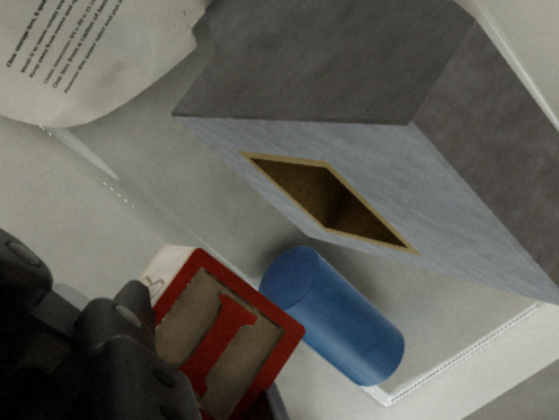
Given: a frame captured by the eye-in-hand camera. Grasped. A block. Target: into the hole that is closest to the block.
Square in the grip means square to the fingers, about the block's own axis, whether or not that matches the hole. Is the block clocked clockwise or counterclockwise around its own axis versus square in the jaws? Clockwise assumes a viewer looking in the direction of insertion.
Clockwise
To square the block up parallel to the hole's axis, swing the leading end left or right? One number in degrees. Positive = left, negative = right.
+1
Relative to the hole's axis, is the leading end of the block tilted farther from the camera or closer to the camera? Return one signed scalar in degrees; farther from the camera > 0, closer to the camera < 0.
+1
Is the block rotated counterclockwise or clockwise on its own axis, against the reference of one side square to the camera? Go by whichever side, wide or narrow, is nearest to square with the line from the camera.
Clockwise
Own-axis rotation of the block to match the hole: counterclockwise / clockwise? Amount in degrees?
Clockwise, 15°
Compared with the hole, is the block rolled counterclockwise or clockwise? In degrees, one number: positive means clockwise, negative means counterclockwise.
-15
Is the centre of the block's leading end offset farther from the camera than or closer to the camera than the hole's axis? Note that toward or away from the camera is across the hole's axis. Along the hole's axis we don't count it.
Closer
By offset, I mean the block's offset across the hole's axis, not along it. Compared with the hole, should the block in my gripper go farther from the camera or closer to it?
It should go farther from the camera.
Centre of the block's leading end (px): (231, 282)
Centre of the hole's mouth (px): (325, 201)
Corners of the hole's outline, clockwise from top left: (248, 157), (326, 167), (408, 248), (325, 227)
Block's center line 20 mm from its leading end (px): (178, 359)
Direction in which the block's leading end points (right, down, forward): [0.56, -0.79, 0.24]
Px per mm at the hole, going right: 4.2
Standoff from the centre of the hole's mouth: 29.7 mm
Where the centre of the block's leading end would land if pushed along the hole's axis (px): (302, 175)
